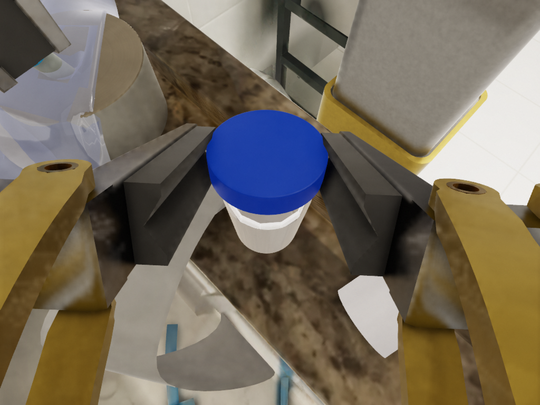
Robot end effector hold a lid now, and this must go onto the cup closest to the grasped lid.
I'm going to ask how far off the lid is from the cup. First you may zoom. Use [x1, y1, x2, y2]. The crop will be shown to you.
[180, 90, 380, 290]
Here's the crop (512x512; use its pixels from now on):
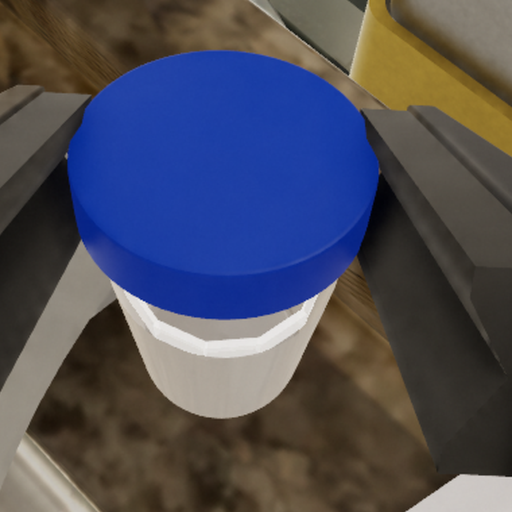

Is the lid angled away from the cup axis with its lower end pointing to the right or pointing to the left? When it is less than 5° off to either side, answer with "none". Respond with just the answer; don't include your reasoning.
none

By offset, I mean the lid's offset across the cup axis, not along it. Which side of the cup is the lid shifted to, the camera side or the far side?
The camera side, 3 mm.

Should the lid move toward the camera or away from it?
away

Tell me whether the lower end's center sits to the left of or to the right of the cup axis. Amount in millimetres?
1 mm left

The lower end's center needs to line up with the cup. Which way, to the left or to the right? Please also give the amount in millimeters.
1 mm right

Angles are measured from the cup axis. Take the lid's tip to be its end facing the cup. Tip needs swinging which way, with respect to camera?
Away from the camera.

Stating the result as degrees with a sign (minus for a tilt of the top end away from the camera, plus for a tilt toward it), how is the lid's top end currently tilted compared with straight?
-12°

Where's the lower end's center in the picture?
(222,196)

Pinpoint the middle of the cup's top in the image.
(223,249)

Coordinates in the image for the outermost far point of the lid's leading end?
(225,96)

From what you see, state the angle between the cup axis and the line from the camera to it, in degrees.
25

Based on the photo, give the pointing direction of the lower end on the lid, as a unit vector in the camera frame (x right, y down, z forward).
[-0.04, 0.57, 0.82]

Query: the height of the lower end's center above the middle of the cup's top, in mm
26

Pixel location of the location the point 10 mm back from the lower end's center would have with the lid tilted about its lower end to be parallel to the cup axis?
(223,162)

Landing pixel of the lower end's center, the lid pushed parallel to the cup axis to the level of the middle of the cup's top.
(220,265)
